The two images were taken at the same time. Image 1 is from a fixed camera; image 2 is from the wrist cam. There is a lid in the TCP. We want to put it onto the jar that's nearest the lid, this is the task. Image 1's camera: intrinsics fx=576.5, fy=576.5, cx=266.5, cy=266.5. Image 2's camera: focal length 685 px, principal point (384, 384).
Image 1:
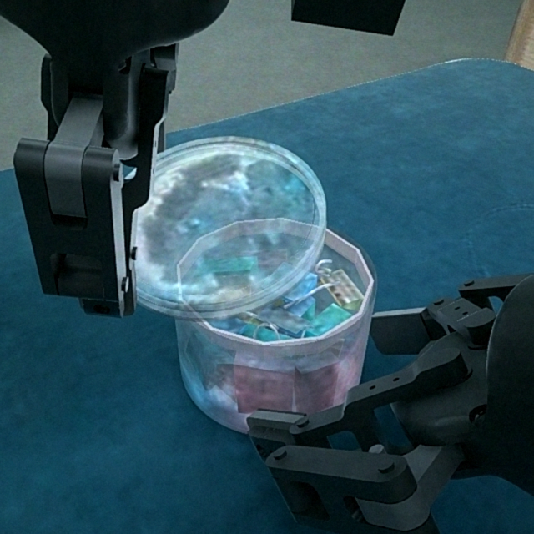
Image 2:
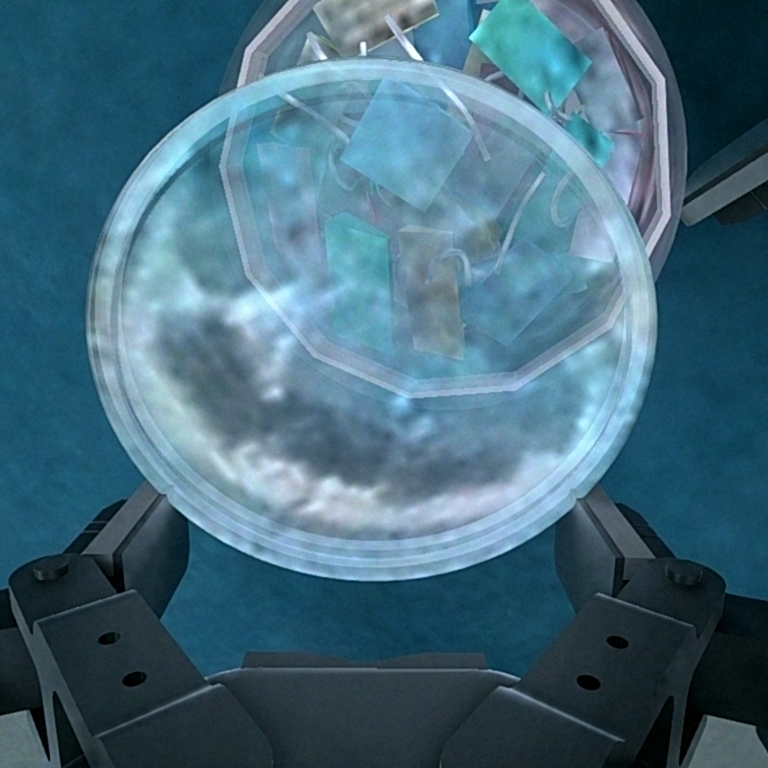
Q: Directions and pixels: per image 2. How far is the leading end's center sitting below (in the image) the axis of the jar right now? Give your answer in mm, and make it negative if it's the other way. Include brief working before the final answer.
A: Leading end at (372, 342), jar at (430, 189)
Gap along the axis ≈ 19.9 mm
Pushed straight on, it lands at (395, 315)
Its miss has a component of 128.1 px toward the bottom of the picture
Scale that way ≈ 4.69 px/mm
Offset = 128.1 / 4.69 = 27.3 mm
Answer: 27.3
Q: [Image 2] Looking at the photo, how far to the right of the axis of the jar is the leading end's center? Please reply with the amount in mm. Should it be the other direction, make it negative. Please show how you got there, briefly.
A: Leading end at (372, 342), jar at (430, 189)
Gap along the axis ≈ 19.9 mm
Pushed straight on, it lands at (395, 315)
Its miss has a component of 32.4 px to the left
Scale that way ≈ 4.6 px/mm
Offset = 32.4 / 4.6 = 7.0 mm
Answer: -7.0
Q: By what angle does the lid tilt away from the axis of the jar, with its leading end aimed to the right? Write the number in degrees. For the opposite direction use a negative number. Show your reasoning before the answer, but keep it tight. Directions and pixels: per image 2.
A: Leading end at (372, 342)
10 mm back along its center line: (371, 365)
If it were straight, that would be at (358, 359)
The difference has a component of 12.5 px to the right
At about 5.3 px/mm, that's 12.5 / 5.3 = 2.4 mm
Its back end leans asin(2.4 / 10) = 14° that way, so its leading end points to the left
Answer: -14
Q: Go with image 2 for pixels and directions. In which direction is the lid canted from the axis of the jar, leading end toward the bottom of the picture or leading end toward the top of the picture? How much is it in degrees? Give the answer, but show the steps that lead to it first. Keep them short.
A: Leading end at (372, 342)
10 mm back along its center line: (371, 365)
If it were straight, that would be at (358, 359)
The difference has a component of 5.7 px toward the bottom of the picture
At about 5.16 px/mm, that's 5.7 / 5.16 = 1.1 mm
Its back end leans asin(1.1 / 10) = 6° that way, so its leading end points toward the top of the picture
Answer: 6° up
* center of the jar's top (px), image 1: (274, 273)
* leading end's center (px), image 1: (216, 228)
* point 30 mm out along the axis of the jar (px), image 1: (276, 220)
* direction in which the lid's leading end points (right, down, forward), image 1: [0.10, 0.61, 0.79]
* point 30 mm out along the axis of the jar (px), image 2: (396, 207)
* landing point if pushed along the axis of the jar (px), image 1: (217, 262)
